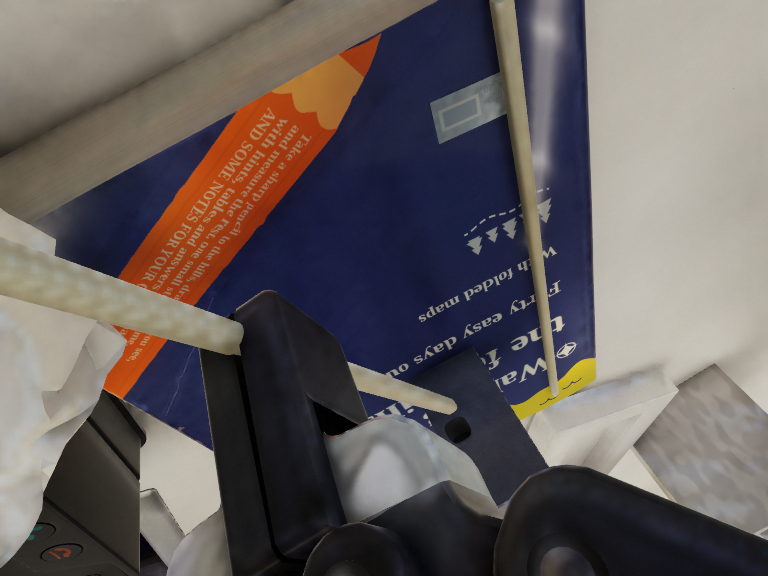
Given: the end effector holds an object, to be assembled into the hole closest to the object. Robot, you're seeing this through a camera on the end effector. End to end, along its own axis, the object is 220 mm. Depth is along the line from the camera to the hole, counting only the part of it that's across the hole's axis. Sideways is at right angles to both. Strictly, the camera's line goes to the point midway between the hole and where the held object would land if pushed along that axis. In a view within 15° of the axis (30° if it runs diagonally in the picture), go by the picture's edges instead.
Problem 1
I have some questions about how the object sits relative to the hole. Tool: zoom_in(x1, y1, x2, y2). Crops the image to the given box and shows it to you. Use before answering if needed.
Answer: zoom_in(410, 330, 540, 460)
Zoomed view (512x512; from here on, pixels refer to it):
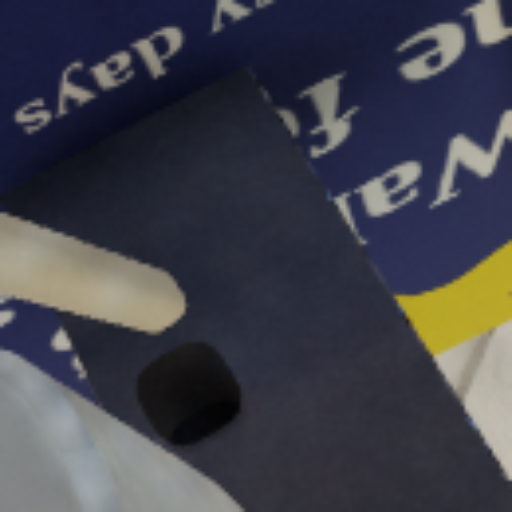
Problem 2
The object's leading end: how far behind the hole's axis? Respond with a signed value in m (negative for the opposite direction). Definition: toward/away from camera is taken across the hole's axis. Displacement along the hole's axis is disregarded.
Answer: 0.001
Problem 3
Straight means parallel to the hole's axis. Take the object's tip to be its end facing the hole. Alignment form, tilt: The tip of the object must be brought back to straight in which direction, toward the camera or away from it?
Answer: The tip must be brought back 16.4° toward the camera.
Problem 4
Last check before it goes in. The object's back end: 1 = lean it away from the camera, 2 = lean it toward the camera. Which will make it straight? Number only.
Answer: 1
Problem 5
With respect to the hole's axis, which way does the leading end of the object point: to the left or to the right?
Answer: right
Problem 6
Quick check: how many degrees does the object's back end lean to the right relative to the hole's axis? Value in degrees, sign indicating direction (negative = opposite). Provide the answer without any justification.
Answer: -10.4
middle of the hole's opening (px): (188, 392)
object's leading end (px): (156, 301)
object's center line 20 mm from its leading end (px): (101, 284)
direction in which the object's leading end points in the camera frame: [0.36, 0.29, 0.89]
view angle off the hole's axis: 23.9 deg
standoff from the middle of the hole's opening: 0.020 m
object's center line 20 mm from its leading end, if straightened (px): (107, 208)
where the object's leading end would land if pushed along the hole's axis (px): (198, 381)
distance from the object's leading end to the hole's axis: 0.002 m
